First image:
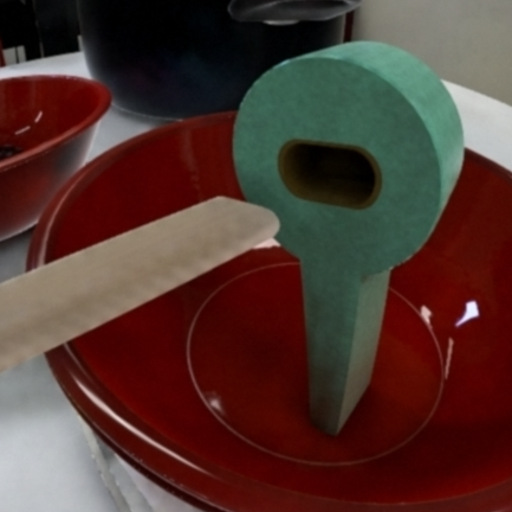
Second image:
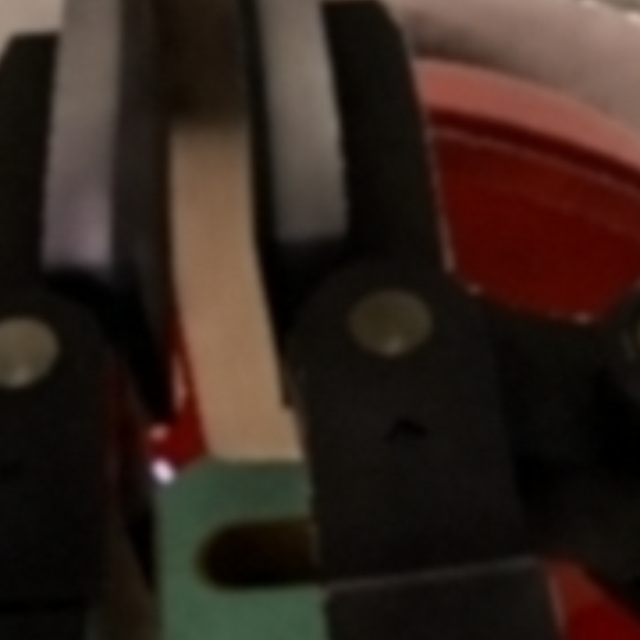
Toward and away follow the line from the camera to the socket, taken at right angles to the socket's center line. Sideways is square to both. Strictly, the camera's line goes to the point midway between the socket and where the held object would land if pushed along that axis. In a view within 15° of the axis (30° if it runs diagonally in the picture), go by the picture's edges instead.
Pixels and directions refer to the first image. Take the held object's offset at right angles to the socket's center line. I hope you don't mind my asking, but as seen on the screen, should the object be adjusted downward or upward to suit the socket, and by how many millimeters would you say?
Downward, 3 mm

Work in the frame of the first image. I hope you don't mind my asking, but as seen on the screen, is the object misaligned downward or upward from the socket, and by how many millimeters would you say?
Upward, 3 mm

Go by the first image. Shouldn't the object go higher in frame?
No

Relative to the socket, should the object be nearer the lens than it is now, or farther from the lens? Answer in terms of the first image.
Nearer

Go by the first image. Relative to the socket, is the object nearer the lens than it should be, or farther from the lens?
Farther

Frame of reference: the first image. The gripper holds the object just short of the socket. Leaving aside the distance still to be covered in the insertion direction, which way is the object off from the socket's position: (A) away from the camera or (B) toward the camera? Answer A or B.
A

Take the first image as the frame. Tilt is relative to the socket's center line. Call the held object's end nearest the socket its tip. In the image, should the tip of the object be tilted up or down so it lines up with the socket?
up

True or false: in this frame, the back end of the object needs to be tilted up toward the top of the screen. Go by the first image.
False
